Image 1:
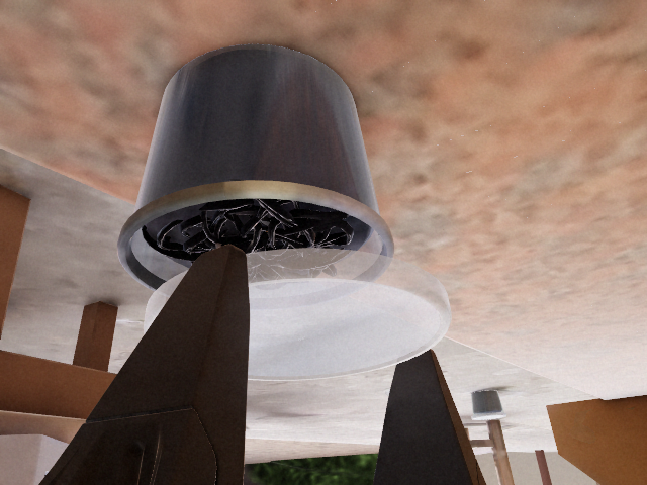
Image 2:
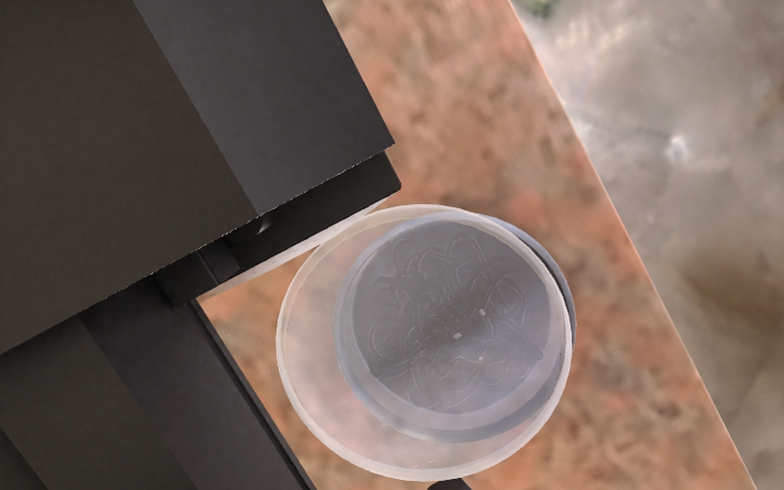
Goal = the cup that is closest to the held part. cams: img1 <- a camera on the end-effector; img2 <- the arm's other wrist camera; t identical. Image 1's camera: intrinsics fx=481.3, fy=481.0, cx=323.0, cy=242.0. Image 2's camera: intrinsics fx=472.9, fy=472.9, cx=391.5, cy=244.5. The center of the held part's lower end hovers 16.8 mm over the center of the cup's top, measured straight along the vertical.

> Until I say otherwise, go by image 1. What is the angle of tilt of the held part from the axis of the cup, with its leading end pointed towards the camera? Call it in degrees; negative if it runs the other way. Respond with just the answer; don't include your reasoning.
-3
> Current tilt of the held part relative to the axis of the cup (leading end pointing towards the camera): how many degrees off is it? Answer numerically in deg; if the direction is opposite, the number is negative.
-3
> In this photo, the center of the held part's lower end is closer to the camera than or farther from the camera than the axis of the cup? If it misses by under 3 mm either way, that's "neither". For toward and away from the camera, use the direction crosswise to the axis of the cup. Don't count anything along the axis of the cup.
neither
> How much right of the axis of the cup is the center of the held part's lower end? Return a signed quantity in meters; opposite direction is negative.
0.011
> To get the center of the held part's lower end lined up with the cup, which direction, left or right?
Left
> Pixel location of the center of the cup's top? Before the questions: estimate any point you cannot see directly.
(260, 266)
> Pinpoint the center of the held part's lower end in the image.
(300, 320)
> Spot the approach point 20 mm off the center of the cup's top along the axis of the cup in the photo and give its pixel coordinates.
(260, 332)
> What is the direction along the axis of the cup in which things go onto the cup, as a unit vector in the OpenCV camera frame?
[-0.06, -0.89, 0.46]
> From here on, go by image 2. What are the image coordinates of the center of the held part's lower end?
(421, 345)
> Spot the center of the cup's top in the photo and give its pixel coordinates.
(453, 333)
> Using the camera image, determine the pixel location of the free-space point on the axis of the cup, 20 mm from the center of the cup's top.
(459, 358)
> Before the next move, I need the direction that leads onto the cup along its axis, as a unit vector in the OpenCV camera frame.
[0.04, -0.17, 0.98]
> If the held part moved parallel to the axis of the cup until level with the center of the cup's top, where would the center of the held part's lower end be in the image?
(420, 325)
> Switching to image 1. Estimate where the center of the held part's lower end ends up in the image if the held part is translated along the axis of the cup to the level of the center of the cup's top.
(298, 266)
